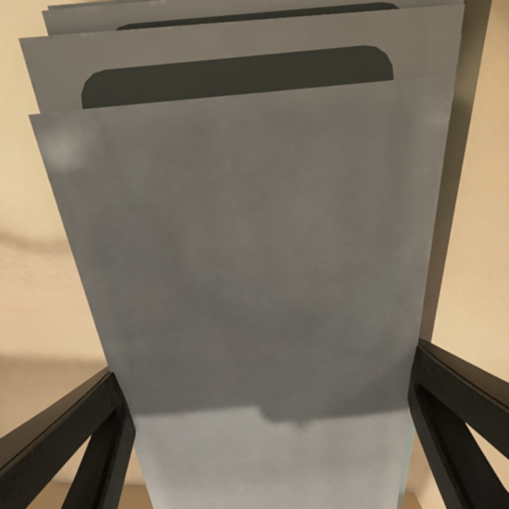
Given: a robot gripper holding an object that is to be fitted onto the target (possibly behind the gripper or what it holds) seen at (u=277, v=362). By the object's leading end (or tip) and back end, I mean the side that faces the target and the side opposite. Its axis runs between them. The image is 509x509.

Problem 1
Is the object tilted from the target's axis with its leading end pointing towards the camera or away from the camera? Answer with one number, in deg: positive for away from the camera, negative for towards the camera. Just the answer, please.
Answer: 1
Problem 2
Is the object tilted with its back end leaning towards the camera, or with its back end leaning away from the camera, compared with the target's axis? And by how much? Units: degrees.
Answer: towards, 1°
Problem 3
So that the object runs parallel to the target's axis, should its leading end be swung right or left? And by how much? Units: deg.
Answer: 0°
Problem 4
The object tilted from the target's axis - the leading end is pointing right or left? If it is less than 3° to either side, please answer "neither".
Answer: neither
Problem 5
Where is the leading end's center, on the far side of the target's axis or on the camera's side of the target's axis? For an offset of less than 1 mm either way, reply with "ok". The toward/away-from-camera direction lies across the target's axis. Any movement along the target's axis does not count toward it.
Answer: far side
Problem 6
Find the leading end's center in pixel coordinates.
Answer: (268, 387)
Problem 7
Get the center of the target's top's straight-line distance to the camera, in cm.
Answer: 10.1 cm
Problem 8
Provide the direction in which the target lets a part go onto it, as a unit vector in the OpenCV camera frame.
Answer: [-0.03, -0.39, 0.92]
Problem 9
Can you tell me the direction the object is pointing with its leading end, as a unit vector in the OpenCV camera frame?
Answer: [-0.03, -0.37, 0.93]
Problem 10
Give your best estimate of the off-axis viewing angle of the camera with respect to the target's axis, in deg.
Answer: 42°
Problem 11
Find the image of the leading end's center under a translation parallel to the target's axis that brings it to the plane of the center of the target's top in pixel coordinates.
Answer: (267, 374)
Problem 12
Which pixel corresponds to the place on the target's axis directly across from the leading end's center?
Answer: (279, 374)
